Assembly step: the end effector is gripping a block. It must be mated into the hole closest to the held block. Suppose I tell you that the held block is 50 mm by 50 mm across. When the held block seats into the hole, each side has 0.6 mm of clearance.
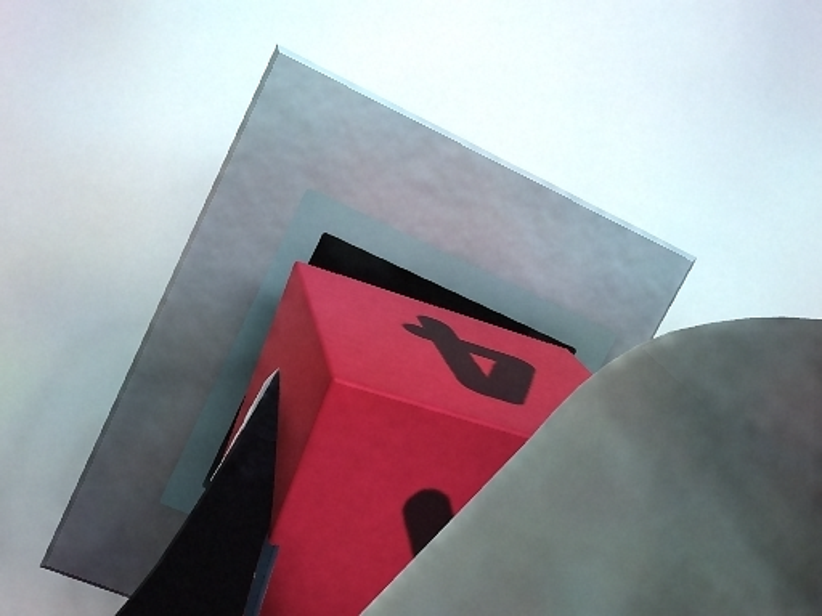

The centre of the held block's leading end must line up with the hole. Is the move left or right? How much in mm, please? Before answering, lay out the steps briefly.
Leading end at (384, 438), hole at (391, 417)
Gap along the axis ≈ 9.4 mm
Pushed straight in, it lands at (378, 419)
Its miss has a component of 12.8 px left
Scale that way ≈ 5.54 px/mm
Offset = 12.8 / 5.54 = 2.3 mm
Final answer: right, 2.3 mm

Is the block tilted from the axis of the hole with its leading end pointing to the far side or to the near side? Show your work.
If it were straight, the block would be seen about 23° from end-on
It's seen about 27° from end-on
Its rear end leans 27 - 23 = 4° to the far side, so its leading end points to the near side
Final answer: near side

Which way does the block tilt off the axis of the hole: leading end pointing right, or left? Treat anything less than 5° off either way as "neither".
neither

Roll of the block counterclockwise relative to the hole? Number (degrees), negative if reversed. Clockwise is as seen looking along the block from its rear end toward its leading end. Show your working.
Across its leading end, its midline runs from (243, 399) to (512, 474)
Matched to the hole, that would run from (248, 386) to (507, 485)
So it's rolled about 5° counterclockwise
Final answer: 5

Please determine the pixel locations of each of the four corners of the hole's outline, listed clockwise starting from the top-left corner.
(323, 231), (577, 349), (451, 583), (201, 487)

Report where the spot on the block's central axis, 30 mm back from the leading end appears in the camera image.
(420, 529)

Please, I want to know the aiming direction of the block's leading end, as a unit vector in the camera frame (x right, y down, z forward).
[-0.20, -0.30, 0.93]

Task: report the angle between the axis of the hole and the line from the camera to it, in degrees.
22°

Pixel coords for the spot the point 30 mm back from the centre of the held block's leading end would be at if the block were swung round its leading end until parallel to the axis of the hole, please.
(407, 517)

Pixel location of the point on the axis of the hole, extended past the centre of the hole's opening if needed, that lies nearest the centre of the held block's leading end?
(397, 436)
